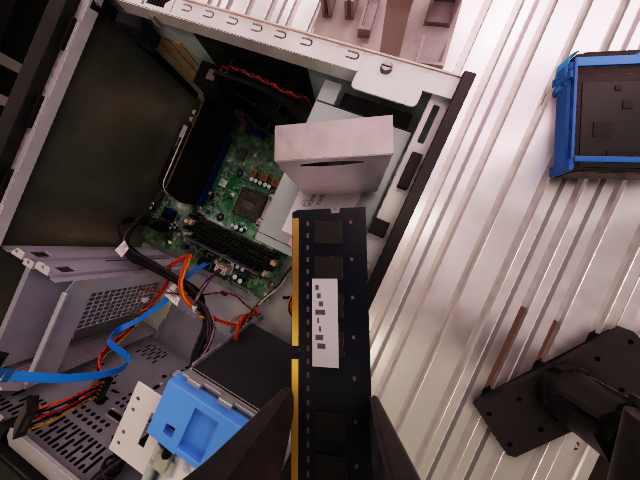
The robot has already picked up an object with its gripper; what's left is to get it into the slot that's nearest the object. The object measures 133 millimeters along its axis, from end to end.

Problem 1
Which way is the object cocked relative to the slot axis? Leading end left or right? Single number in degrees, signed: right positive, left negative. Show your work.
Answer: Leading end at [328, 209]
50 mm back along its center line: [329, 335]
If it were straight, that would be at [327, 333]
The difference has a component of 2.0 px right
At about 2.55 px/mm, that's 2.0 / 2.55 = 0.8 mm
Its tail end leans asin(0.8 / 50) = 1° that way, so its leading end points left
Answer: -1
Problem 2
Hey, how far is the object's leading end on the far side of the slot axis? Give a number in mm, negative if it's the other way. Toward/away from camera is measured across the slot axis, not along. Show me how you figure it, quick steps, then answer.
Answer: Leading end at [328, 209], slot at [331, 163]
Gap along the axis ≈ 25.3 mm
Pushed straight in, it lands at [328, 148]
Its miss has a component of 14.8 px to the near side
Scale that way ≈ 1.0 px/mm
Offset = 14.8 / 1.0 = 14.8 mm
Answer: -14.8
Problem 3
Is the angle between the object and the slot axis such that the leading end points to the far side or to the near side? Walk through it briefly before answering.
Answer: If it were straight, the object would be seen about 79° from end-on
It's seen about 76° from end-on
Its tail end leans 79 - 76 = 3° to the near side, so its leading end points to the far side
Answer: far side
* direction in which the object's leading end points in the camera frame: [-0.01, -0.99, 0.10]
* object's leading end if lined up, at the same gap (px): [331, 215]
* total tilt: 3°
